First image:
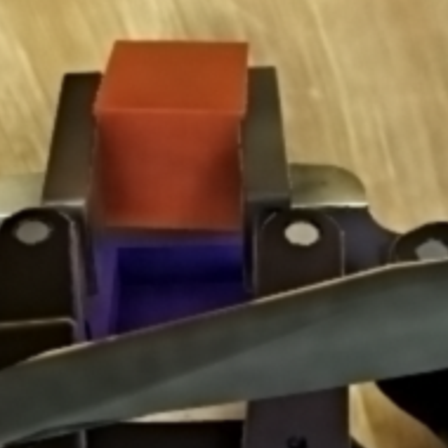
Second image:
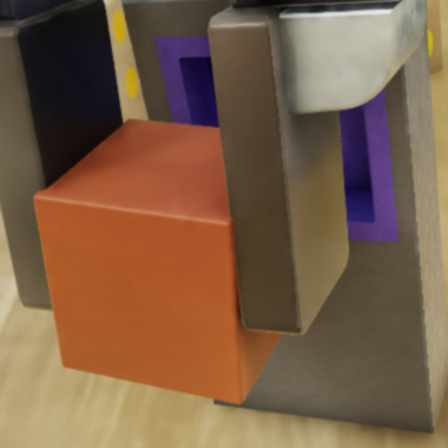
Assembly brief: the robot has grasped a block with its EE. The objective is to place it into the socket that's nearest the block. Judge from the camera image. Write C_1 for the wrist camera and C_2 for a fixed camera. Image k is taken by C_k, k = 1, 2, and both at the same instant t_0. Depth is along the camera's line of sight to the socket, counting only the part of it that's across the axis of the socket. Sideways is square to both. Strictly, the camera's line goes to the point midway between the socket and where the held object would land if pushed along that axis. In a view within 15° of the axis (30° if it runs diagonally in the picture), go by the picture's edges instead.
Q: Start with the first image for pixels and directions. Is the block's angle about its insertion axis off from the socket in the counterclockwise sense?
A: No.
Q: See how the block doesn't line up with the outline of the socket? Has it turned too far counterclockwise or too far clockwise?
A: clockwise
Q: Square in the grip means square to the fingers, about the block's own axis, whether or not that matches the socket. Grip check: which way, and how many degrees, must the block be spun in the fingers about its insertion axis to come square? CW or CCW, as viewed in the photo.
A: CCW 5°
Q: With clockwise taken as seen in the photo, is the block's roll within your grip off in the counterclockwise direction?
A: No
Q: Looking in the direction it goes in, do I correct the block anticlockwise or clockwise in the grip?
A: anticlockwise
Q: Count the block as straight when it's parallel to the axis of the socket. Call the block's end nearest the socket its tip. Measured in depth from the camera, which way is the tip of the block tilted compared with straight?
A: Away from the camera
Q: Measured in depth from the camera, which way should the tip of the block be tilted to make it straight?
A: Toward the camera
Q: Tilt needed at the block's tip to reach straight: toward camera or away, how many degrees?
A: Toward, 4°
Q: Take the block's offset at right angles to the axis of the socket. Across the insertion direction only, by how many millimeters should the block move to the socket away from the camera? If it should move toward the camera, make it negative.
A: +2.6 mm
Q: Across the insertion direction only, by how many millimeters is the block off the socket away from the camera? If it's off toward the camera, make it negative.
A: -2.6 mm
